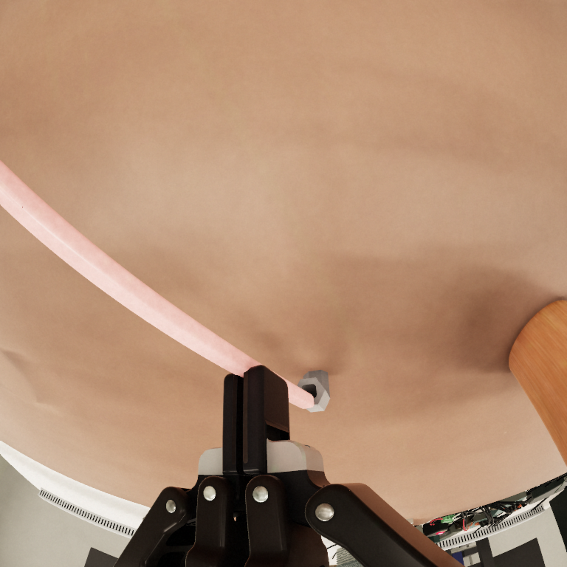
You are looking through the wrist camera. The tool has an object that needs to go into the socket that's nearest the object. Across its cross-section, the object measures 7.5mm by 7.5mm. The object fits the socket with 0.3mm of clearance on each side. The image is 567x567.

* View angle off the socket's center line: 13°
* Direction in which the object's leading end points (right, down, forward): [0.45, 0.54, 0.71]
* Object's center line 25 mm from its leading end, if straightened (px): (300, 395)
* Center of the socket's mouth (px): (309, 391)
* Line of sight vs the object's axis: 25°
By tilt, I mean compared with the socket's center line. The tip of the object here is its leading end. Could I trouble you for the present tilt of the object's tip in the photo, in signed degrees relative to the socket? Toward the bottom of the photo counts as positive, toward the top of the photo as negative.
+5°
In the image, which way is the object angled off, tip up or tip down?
Tip down
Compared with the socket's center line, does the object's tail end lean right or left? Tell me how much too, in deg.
13° left
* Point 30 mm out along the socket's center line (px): (299, 380)
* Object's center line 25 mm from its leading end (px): (288, 391)
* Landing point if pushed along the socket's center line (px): (309, 402)
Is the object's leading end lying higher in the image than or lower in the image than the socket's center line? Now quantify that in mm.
6.3 mm lower
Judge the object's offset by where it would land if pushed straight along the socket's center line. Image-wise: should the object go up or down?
Up
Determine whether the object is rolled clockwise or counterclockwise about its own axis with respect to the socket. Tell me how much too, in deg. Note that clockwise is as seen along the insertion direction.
2° counterclockwise
